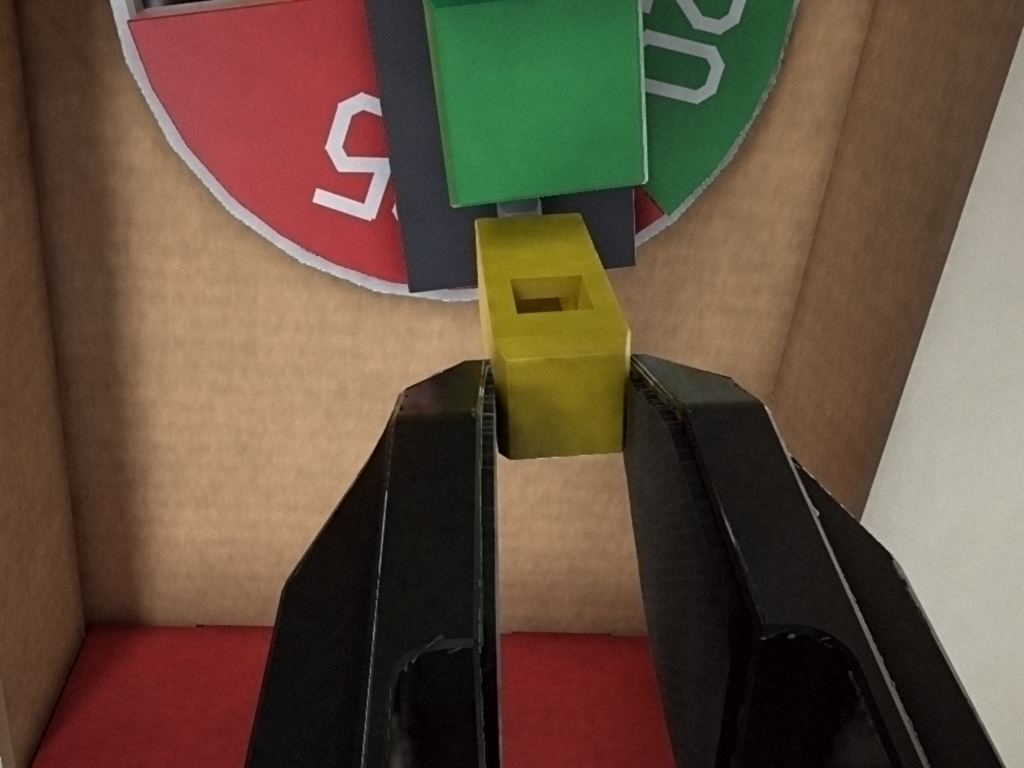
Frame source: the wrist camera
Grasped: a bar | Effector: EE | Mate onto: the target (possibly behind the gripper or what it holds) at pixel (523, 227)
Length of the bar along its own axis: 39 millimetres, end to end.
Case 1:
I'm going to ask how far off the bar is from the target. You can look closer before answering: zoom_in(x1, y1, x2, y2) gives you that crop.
zoom_in(400, 120, 660, 380)
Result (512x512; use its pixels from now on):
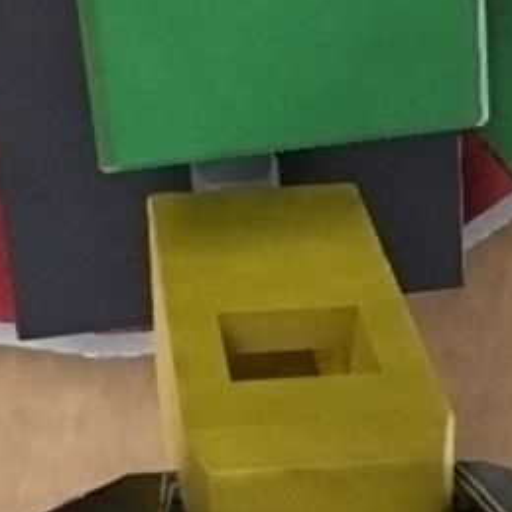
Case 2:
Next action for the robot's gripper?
Turn the bar 3° anticlockwise, as seen from its back end. Move the bar 0.7 mm to the right and 3.2 mm away from the viewer. Then guide it straight on.
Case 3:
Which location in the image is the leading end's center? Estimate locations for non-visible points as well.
[253, 284]
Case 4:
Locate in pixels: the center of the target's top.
[242, 211]
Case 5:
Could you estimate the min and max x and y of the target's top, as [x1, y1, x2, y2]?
[203, 172, 281, 250]
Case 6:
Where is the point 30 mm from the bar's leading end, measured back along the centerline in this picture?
[306, 488]
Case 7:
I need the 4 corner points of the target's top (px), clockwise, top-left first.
[203, 181], [275, 172], [281, 241], [210, 250]
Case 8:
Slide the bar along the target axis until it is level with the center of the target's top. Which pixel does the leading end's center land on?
[223, 177]
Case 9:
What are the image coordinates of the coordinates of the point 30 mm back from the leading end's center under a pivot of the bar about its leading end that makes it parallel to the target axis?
[311, 481]
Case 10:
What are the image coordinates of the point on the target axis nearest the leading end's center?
[276, 321]
